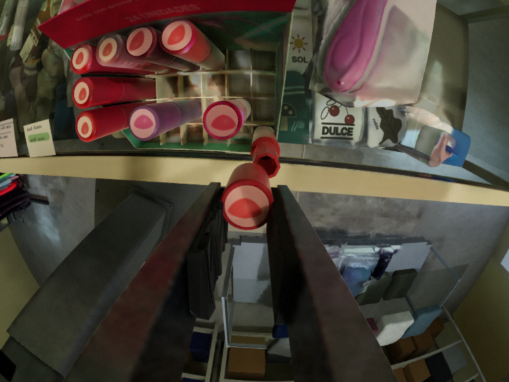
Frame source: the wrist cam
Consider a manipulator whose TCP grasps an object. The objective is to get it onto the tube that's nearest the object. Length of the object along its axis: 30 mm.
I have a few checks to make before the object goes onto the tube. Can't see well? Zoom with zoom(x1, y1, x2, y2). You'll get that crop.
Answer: zoom(190, 110, 320, 240)
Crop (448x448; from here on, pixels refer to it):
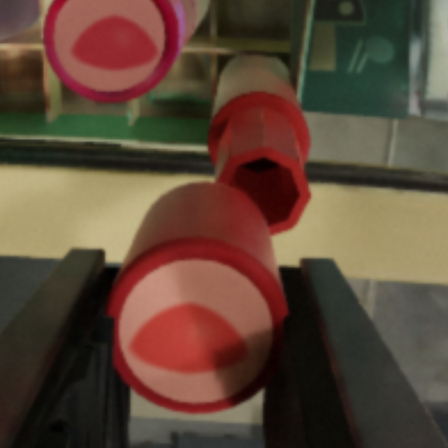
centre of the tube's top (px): (261, 194)
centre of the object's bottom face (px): (204, 246)
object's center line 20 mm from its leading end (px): (199, 297)
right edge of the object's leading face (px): (271, 249)
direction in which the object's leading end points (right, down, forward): [0.00, -0.30, 0.96]
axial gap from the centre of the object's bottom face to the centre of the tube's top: 6.5 mm
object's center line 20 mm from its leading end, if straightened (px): (194, 318)
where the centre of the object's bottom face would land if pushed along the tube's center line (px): (206, 228)
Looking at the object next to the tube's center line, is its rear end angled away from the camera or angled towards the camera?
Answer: towards
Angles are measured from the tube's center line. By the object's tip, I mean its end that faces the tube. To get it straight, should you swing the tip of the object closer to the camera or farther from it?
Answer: closer
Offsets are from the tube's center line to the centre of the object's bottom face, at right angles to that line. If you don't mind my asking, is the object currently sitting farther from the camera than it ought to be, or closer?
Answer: farther
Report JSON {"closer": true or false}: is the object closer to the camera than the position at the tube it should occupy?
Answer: {"closer": false}
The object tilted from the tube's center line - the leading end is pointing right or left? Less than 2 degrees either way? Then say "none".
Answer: none
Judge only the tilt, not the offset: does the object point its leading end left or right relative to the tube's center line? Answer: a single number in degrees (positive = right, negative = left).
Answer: -1
